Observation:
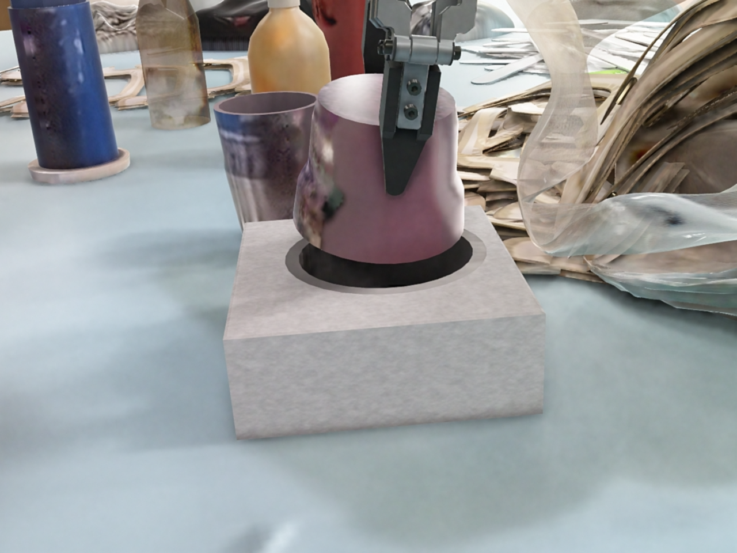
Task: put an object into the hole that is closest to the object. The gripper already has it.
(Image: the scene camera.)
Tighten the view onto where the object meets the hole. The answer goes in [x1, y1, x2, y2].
[160, 30, 540, 410]
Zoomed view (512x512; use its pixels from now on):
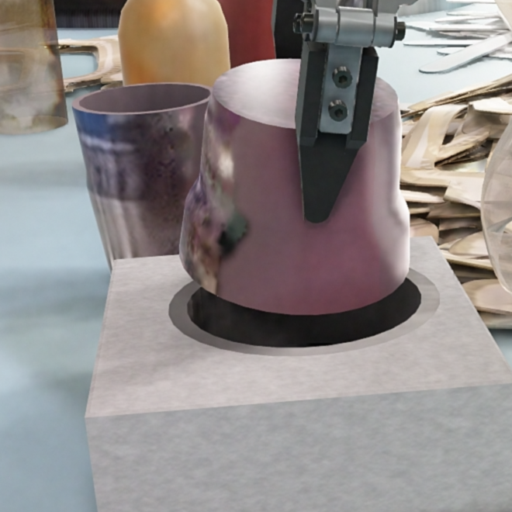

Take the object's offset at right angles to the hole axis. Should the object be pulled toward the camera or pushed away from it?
pulled

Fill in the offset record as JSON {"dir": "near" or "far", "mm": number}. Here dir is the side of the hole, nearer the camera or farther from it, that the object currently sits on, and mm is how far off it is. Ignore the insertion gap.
{"dir": "far", "mm": 2.9}

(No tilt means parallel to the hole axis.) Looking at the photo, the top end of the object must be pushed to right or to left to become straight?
left

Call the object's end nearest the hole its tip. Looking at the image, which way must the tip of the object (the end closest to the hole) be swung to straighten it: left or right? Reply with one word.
right

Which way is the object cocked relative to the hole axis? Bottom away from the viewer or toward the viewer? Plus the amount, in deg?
10° away

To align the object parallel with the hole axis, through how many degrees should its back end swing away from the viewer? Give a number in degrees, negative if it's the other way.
10
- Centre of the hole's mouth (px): (303, 299)
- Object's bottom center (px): (294, 252)
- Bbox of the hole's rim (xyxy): [186, 259, 421, 347]
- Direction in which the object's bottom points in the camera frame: [-0.05, 0.83, 0.55]
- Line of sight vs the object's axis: 60°
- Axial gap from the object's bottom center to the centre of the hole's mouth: 17.1 mm
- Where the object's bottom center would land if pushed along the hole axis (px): (296, 296)
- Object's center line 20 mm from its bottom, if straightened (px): (291, 199)
